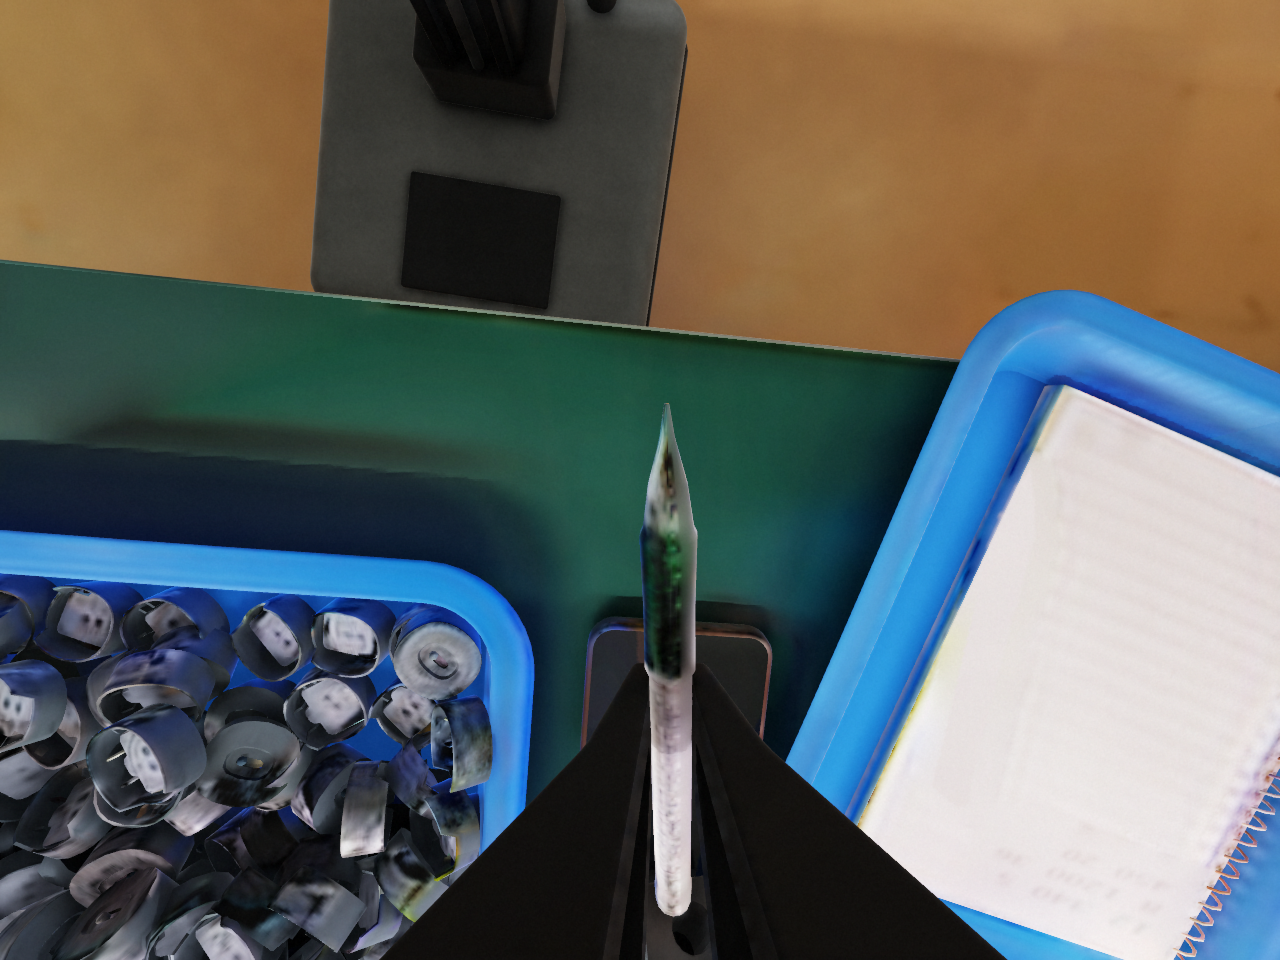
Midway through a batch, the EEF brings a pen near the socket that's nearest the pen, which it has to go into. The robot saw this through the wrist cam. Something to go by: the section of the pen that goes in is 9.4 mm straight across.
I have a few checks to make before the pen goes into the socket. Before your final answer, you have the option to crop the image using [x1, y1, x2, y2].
[570, 770, 760, 960]
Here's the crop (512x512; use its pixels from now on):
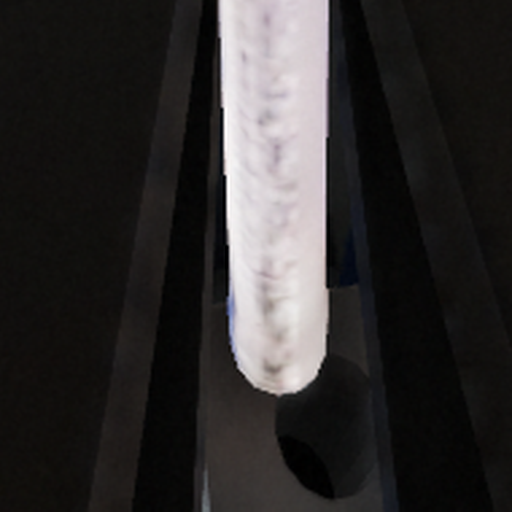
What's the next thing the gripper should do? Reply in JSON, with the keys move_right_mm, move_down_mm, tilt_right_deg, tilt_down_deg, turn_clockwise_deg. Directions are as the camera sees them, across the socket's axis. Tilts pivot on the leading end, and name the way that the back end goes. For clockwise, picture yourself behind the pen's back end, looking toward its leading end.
{"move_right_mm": 6.2, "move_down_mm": 3.8, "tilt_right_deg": 7, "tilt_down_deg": 12, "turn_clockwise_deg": 0}
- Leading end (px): (278, 346)
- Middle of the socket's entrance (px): (331, 424)
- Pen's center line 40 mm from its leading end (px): (276, 81)
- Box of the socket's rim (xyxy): [275, 353, 386, 498]
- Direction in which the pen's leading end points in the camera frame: [0.03, 0.90, 0.44]
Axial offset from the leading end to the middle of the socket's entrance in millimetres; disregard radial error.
Hard to tell when looking along the axis: probably 0 to 18 mm. A look from the side would help.
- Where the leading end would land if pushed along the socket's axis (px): (266, 373)
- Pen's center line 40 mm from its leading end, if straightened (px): (345, 199)
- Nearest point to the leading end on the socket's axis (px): (346, 399)
